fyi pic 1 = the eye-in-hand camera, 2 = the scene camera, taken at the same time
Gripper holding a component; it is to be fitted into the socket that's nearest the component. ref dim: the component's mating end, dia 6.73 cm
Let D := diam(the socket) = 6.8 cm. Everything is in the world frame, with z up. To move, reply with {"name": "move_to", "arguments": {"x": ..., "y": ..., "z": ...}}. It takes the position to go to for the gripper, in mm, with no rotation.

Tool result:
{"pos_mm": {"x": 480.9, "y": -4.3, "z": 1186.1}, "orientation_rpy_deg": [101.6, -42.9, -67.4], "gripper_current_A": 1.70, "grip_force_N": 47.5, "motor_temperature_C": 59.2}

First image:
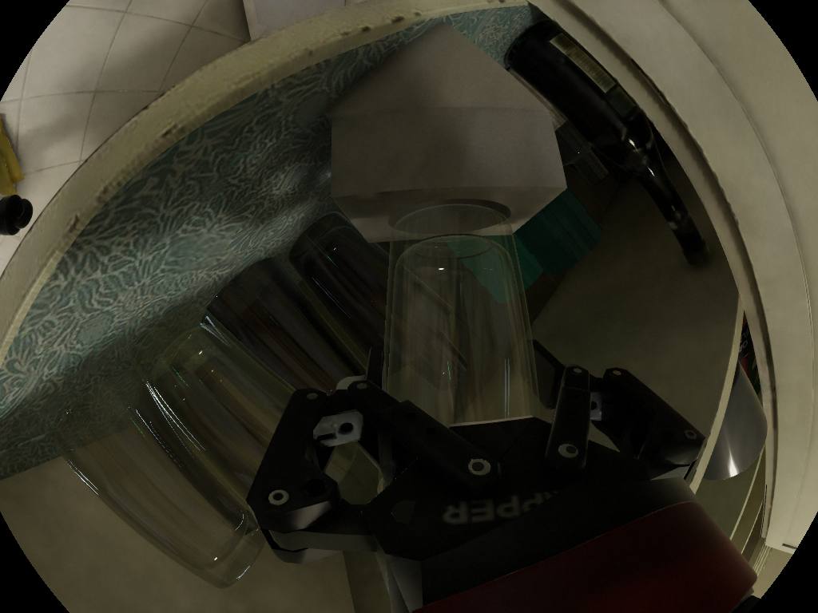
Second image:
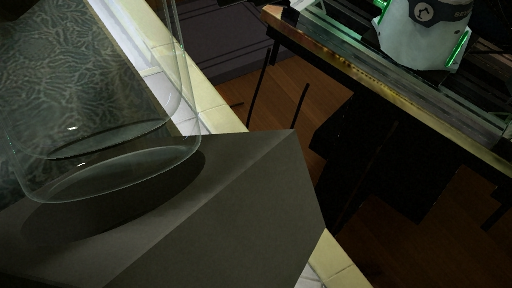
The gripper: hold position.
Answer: {"name": "move_to", "arguments": {"x": 480.9, "y": -4.3, "z": 1186.1}}
